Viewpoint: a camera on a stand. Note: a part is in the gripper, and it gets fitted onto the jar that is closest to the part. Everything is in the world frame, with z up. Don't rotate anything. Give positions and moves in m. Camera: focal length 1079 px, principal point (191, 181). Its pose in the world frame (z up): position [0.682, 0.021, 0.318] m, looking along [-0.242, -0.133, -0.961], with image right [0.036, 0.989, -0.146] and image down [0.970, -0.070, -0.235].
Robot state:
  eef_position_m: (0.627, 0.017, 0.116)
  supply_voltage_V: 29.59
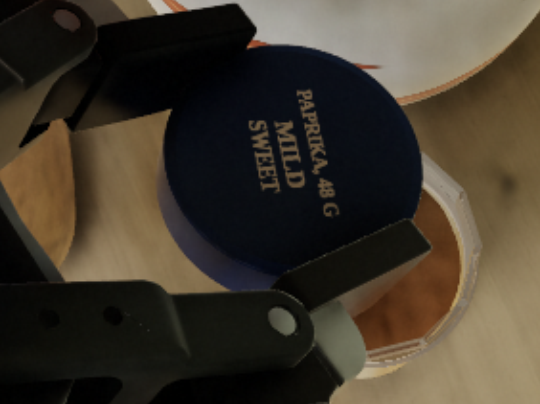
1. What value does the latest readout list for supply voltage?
29.59 V
